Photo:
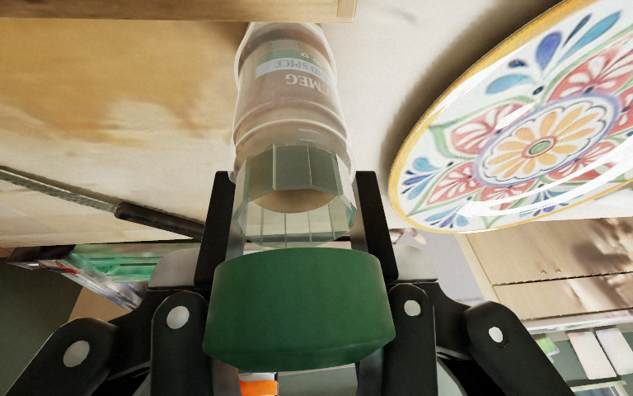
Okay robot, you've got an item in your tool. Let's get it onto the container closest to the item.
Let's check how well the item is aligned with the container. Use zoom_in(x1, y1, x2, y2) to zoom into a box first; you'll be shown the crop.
zoom_in(120, 76, 440, 396)
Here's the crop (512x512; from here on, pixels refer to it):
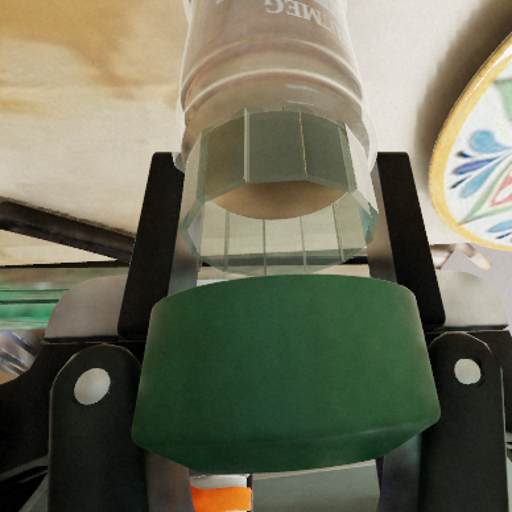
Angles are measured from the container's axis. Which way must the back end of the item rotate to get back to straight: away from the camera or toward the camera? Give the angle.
Toward the camera, 8°
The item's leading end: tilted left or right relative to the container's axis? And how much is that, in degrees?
1° right
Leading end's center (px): (286, 310)
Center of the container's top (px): (281, 235)
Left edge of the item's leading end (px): (156, 317)
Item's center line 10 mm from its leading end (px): (289, 380)
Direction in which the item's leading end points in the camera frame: [-0.06, -0.88, 0.46]
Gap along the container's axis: 13.6 mm
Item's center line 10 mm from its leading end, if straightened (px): (290, 378)
